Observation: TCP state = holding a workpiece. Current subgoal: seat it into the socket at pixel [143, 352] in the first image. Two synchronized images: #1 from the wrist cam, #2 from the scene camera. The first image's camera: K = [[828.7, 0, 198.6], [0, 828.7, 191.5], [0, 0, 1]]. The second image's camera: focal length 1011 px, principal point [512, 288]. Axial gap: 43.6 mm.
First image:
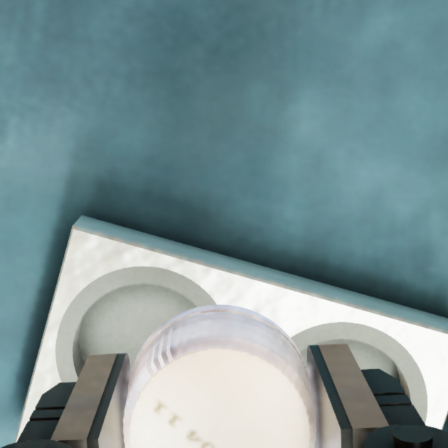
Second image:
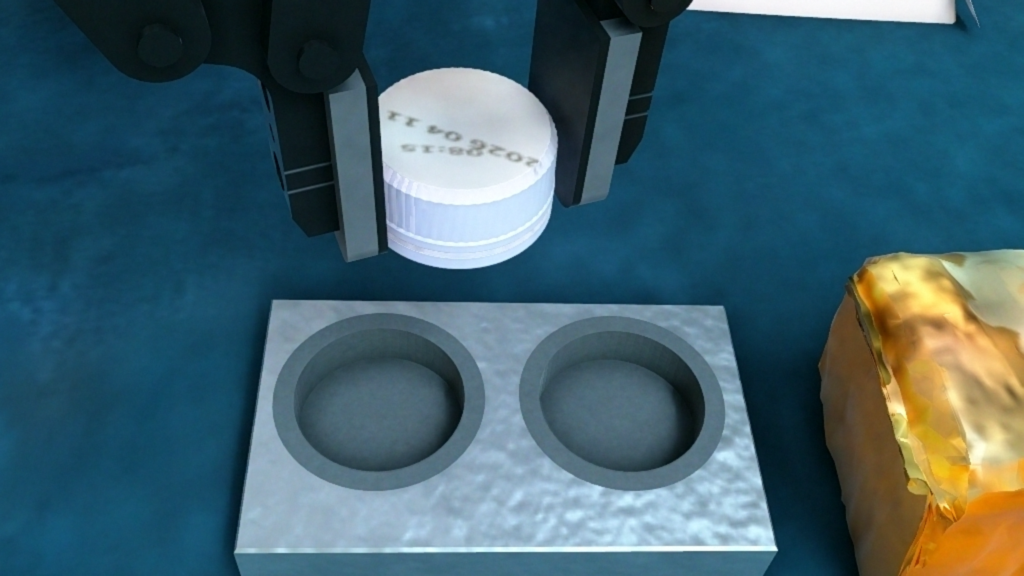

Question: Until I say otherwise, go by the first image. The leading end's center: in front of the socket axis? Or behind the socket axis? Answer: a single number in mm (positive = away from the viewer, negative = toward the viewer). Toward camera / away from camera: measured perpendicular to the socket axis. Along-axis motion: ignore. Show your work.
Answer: The first image: leading end at [219, 391], socket at [143, 352]
The second image: leading end at [457, 198], socket at [379, 396]
Let g be the gap along the axis, d the offset away from the first image's camera, and s the offset to the right in the first image
s ≈ 16.3 mm
In the first image it looks 3.9 mm out along the axis: 0.33 g + 0.94 d - 0.12 s = 3.9
In the second image it looks 33.2 mm out along the axis: 0.56 g - 0.83 d + 0.07 s = 33.2
Solving: g = 43.7 mm, d = -9.1 mm
Final answer: -9.1
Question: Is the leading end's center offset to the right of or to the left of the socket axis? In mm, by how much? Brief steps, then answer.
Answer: Leading end at [219, 391], socket at [143, 352]
Gap along the axis ≈ 43.6 mm
Pushed straight in, it lands at [216, 321]
Its miss has a component of 69.1 px to the right
Scale that way ≈ 4.24 px/mm
Offset = 69.1 / 4.24 = 16.3 mm
Final answer: right, 16.3 mm
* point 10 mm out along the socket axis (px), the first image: [140, 367]
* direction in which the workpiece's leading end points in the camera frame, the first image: [0.01, -0.14, 0.99]
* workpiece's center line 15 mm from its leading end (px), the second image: [459, 133]
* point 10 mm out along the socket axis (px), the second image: [378, 366]
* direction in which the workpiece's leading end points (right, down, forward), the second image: [-0.06, 0.64, 0.77]
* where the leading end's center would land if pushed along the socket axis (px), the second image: [452, 347]
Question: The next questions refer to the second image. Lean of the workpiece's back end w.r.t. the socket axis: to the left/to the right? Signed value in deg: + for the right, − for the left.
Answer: 0
